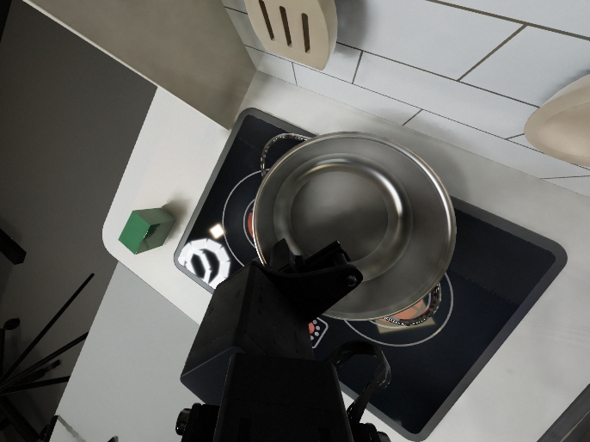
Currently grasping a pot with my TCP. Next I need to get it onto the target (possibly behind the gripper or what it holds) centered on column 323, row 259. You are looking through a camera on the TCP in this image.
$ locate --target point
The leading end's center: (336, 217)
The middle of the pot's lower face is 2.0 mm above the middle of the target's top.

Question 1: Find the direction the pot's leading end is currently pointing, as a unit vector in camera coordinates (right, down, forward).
[0.28, 0.00, 0.96]
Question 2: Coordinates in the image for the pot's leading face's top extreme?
(336, 162)
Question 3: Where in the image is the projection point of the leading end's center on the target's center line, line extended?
(323, 259)
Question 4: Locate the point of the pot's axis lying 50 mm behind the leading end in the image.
(340, 225)
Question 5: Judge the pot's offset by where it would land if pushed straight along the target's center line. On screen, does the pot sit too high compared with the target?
Yes
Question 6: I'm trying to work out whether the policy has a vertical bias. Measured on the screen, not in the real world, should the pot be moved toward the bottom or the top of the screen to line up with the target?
Bottom
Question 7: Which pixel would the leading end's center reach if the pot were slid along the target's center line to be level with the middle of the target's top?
(335, 216)
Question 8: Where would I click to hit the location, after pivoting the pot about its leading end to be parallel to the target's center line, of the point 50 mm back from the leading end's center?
(340, 226)
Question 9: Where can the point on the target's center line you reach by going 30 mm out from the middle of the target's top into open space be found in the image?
(323, 271)
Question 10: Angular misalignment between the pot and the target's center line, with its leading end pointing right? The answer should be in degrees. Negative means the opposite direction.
0
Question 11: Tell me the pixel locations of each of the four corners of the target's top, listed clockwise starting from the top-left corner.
(246, 112), (560, 255), (416, 438), (176, 261)
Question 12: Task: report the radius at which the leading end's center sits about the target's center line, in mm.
40.2 mm
